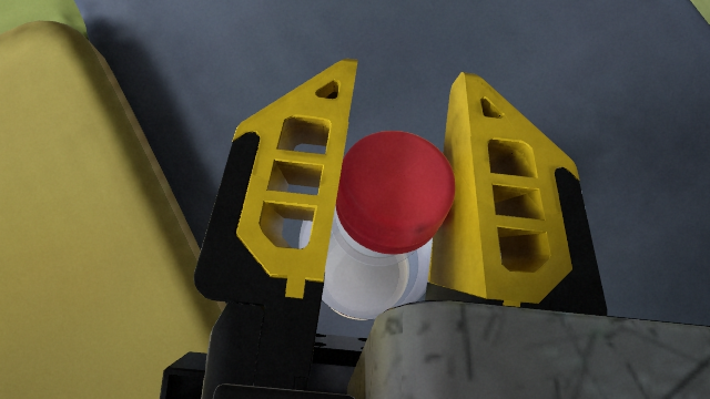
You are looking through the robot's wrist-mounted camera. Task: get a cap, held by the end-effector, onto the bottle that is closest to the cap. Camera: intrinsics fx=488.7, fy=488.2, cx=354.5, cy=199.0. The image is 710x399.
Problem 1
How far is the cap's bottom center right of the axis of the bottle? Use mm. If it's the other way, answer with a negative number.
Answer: 1.6
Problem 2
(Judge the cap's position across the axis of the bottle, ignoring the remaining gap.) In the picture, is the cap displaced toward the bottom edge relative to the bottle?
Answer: Yes
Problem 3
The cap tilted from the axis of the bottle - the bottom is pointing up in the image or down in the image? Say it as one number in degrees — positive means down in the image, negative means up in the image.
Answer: 15
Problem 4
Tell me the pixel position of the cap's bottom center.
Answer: (389, 204)
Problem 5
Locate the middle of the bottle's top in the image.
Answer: (382, 206)
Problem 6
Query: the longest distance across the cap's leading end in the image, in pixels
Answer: 108 px
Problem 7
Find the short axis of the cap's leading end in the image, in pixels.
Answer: 94 px
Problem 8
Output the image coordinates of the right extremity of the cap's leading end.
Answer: (441, 207)
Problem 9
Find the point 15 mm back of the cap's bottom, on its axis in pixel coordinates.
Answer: (398, 178)
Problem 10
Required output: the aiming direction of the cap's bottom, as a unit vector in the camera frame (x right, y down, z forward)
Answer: [-0.10, 0.48, 0.87]
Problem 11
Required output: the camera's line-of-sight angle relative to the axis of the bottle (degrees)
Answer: 13 deg
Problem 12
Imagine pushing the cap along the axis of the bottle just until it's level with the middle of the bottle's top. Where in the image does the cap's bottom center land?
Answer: (387, 209)
